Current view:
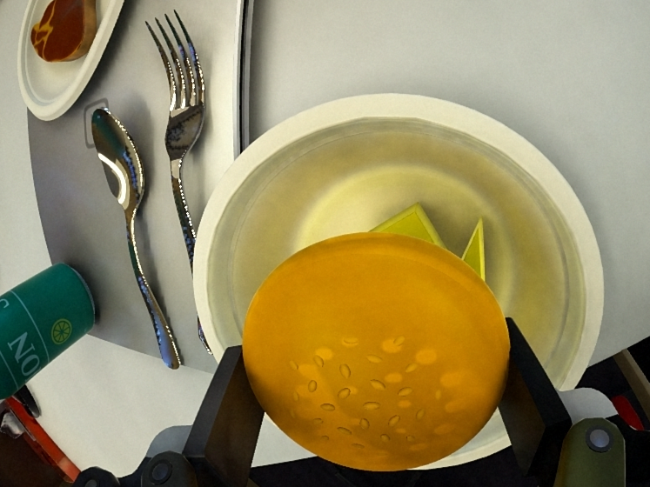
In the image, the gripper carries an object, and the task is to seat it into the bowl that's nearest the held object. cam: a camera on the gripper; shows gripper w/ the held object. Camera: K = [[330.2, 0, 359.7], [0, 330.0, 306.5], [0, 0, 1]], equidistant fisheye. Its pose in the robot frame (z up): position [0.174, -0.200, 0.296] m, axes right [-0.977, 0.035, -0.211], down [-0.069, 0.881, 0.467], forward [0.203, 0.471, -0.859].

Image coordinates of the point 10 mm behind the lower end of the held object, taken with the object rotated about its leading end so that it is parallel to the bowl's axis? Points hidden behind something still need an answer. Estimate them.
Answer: (365, 385)

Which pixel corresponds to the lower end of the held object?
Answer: (373, 360)

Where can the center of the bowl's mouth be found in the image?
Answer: (381, 338)

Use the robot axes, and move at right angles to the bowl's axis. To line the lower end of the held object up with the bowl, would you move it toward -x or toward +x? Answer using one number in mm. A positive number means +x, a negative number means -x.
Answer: 2

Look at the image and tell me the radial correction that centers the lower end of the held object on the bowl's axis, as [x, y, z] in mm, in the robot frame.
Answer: [1.7, 9.6, 0.0]

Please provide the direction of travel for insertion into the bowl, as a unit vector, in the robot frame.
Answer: [0.00, 0.00, -1.00]

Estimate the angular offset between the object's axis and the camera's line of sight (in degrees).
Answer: 33

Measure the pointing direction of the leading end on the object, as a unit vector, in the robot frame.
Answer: [0.01, 0.10, -1.00]

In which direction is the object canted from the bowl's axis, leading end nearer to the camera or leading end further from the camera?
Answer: Further

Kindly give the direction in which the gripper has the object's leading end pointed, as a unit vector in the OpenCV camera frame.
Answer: [0.20, -0.38, 0.90]

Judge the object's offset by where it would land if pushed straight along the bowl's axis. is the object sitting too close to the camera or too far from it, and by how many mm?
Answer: too close to the camera, 10 mm

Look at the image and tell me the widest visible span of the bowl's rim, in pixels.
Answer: 381

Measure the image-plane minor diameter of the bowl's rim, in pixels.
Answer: 337

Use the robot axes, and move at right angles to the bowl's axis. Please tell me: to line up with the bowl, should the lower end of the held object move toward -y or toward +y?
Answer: +y

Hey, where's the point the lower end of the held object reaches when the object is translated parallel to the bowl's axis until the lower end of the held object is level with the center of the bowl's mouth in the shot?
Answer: (386, 314)
